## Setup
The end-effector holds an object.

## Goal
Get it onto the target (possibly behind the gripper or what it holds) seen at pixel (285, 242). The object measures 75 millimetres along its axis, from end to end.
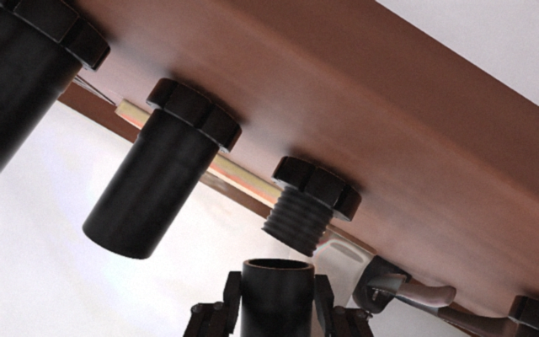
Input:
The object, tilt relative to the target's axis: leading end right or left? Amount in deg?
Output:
27° left

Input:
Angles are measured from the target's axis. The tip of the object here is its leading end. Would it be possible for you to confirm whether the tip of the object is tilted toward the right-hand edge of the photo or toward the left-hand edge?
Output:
It is tilted toward the left-hand edge.

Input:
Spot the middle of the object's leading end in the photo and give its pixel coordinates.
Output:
[278, 263]

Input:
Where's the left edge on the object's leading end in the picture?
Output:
[243, 260]

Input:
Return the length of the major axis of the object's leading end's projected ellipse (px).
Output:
72

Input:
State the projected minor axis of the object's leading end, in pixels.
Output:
11

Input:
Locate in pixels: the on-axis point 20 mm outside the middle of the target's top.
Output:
[269, 272]

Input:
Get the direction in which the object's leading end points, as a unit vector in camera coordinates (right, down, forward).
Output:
[0.05, -0.98, 0.17]

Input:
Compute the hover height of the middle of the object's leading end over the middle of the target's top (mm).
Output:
12.6

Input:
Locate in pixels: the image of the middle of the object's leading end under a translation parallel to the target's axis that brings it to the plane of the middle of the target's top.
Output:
[288, 244]

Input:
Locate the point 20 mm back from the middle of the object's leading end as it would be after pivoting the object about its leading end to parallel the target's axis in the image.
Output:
[262, 293]
